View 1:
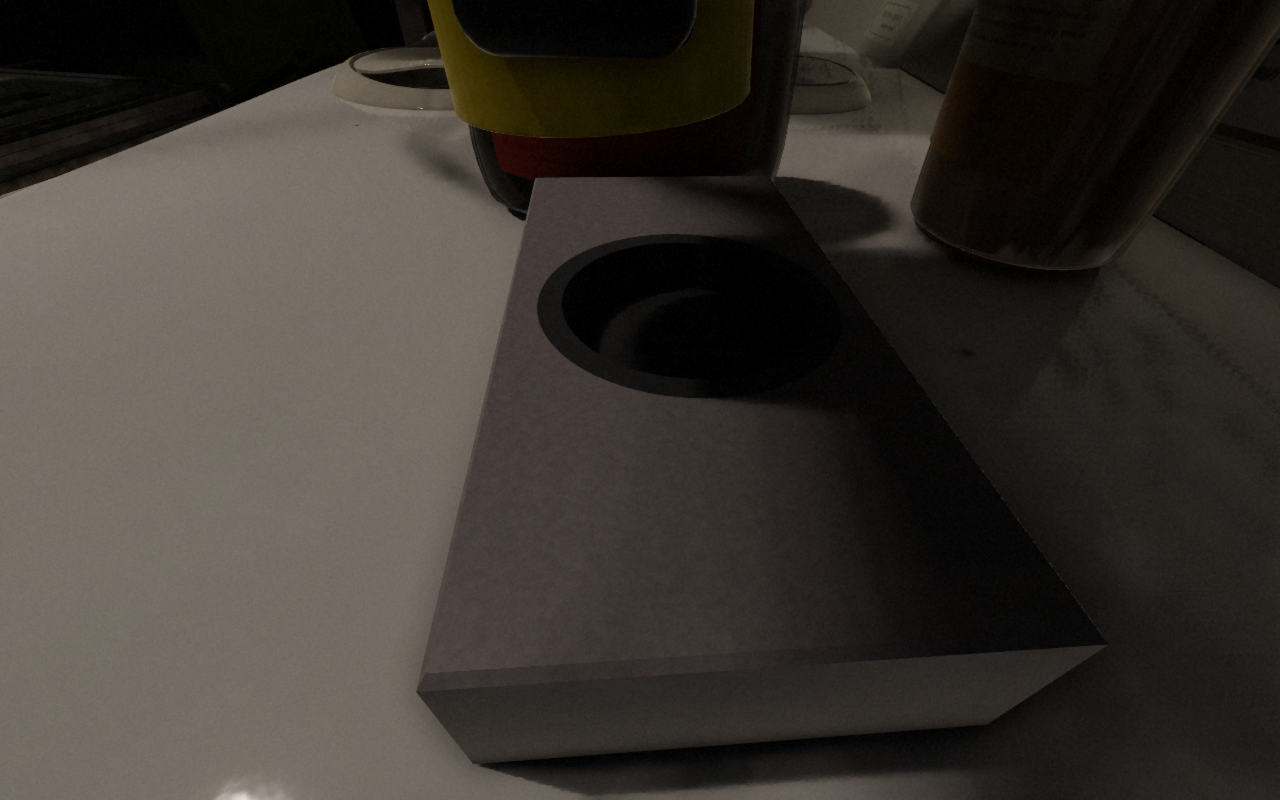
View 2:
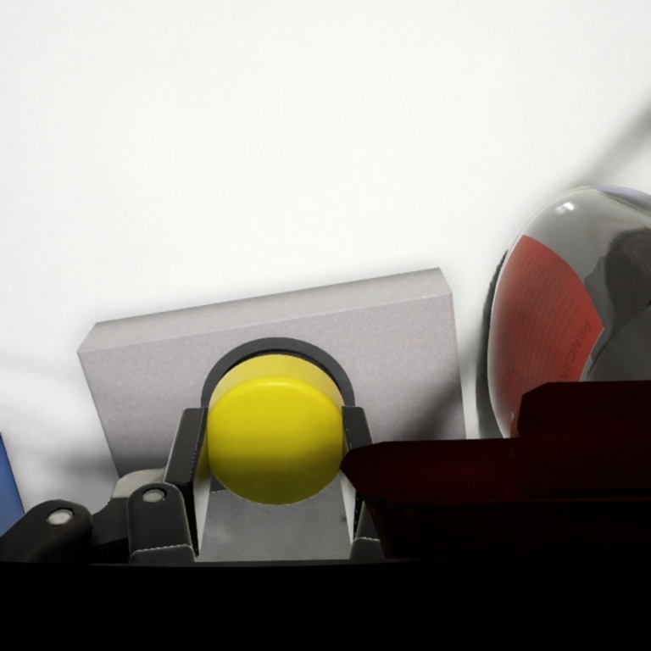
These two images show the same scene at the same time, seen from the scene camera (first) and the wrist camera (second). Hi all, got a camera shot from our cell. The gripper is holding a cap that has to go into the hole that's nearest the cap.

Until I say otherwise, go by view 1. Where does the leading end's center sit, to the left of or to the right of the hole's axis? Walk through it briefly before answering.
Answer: Leading end at [603, 95], hole at [687, 298]
Gap along the axis ≈ 30.4 mm
Pushed straight in, it lands at [608, 289]
Its miss has a component of 79.0 px to the left
Scale that way ≈ 5.67 px/mm
Offset = 79.0 / 5.67 = 13.9 mm
Final answer: Left
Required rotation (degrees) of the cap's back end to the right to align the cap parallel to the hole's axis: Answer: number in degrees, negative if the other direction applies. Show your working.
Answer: Leading end at [603, 95]
10 mm back along its center line: [595, 3]
If it were straight, that would be at [600, 3]
The difference has a component of 5.1 px to the left
At about 8.01 px/mm, that's 5.1 / 8.01 = 0.6 mm
Its back end leans asin(0.6 / 10) = 3° that way, so its leading end points to the right
Final answer: 3
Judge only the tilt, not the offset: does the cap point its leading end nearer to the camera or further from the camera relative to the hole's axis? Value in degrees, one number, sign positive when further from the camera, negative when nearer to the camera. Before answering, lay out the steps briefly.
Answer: If it were straight, the cap would be seen about 78° from end-on
It's seen about 78° from end-on
Its back end leans 78 - 78 = 0°
Final answer: 0
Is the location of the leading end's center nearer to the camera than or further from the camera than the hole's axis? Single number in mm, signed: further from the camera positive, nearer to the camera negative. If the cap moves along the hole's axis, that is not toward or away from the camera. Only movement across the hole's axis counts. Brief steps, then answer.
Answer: View 1: leading end at [603, 95], hole at [687, 298]
View 2: leading end at [277, 417], hole at [278, 407]
Let g be the gap along the axis, d the offset away from view 1's camera, and s the offset to the right in view 1
s ≈ -13.9 mm
In view 1 it looks 26.6 mm out along the axis: 0.86 g + 0.51 d + 0.05 s = 26.6
In view 2 it looks -0.1 mm across the axis (right is positive): 0.99 d + 0.16 s = -0.1
Solving: g = 30.5 mm, d = 2.1 mm
Final answer: 2.1
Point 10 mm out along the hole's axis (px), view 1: [692, 244]
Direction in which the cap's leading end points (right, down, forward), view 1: [0.05, 0.74, 0.68]
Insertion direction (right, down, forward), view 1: [-0.02, 0.74, 0.67]
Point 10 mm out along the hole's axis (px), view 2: [277, 422]
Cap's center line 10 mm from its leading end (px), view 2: [275, 434]
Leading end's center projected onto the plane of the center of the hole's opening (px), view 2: [280, 369]
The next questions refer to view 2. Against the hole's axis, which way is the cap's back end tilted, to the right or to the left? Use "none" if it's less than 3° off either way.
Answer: none
